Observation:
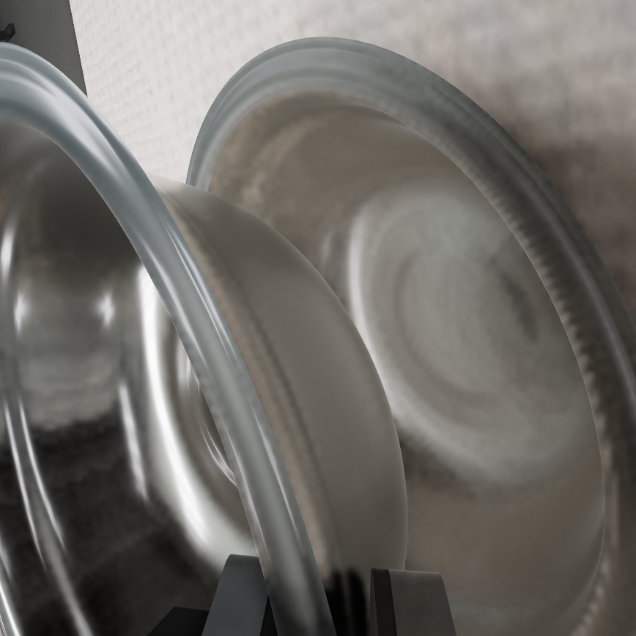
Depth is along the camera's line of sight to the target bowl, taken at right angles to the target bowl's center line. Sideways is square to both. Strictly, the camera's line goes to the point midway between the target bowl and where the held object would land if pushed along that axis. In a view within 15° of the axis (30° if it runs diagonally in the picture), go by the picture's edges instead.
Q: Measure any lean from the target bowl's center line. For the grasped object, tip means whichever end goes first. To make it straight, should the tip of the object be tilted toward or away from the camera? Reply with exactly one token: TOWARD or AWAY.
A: TOWARD

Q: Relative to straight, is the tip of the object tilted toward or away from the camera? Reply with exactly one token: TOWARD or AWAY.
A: AWAY

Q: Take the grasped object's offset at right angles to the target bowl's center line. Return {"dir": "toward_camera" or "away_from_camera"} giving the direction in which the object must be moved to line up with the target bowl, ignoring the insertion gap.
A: {"dir": "toward_camera"}

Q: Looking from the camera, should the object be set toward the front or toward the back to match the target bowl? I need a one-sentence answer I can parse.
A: It should be set toward the front.

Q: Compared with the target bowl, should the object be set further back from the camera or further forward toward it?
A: Further forward

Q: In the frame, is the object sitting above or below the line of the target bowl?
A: Below

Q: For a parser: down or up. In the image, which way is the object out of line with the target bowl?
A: down
